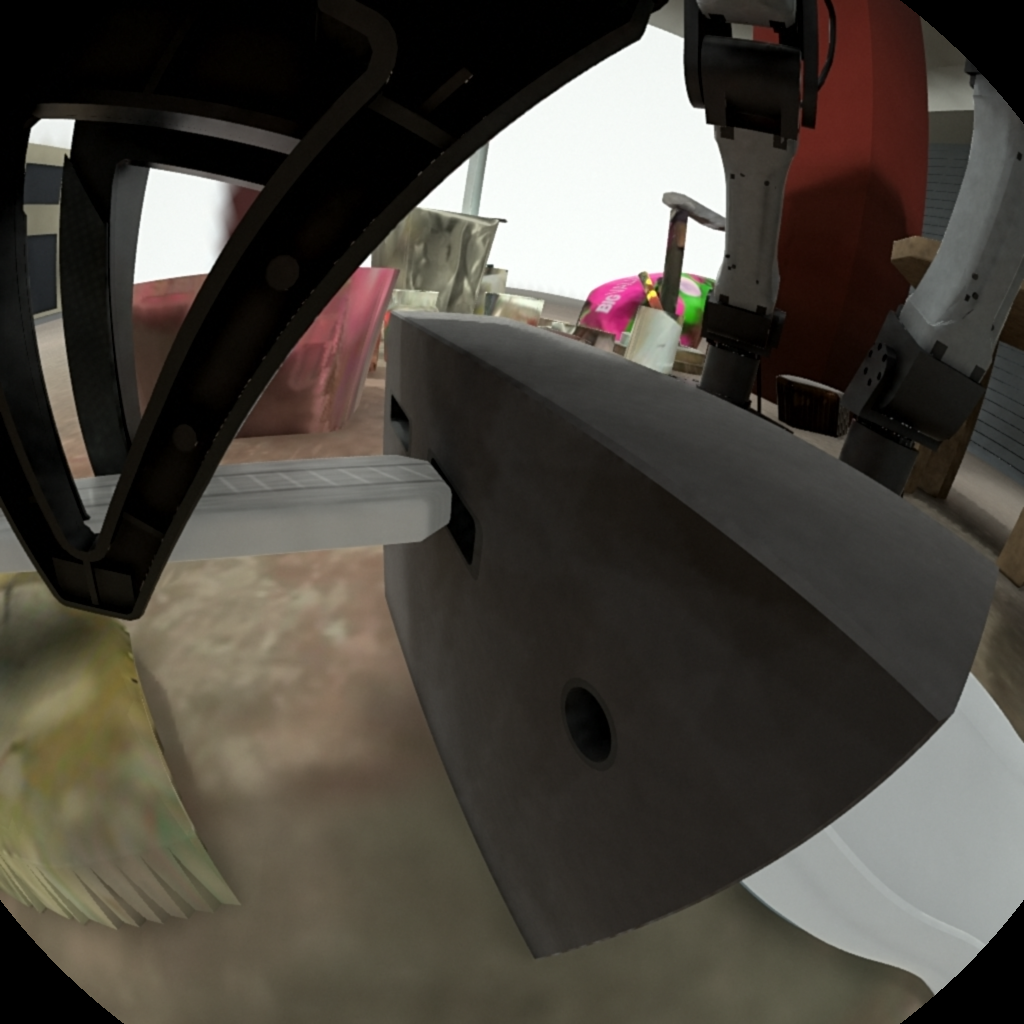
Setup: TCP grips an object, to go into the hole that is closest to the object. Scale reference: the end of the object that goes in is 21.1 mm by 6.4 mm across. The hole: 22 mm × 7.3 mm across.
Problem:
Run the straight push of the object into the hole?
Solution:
No. Roll the object 6° clockwise, as seen from its back end. Shift the object 2.3 mm down in the image and 2.0 mm towards the camera. Then slide it straight in.
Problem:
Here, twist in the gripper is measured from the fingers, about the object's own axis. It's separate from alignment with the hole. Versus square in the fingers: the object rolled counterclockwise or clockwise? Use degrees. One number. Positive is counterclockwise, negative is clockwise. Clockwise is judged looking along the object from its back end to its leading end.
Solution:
5
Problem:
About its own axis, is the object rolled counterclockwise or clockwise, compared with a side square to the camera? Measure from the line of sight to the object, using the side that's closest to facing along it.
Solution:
clockwise
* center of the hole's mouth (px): [448, 506]
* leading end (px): [440, 491]
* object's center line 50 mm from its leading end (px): [120, 513]
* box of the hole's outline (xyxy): [428, 454, 476, 570]
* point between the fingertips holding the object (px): [115, 543]
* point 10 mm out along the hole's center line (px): [382, 512]
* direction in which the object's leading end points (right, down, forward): [0.91, -0.07, 0.41]
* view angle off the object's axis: 75°
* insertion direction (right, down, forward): [0.90, -0.09, 0.42]
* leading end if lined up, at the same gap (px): [445, 506]
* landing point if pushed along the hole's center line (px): [443, 491]
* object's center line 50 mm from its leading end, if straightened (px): [120, 521]
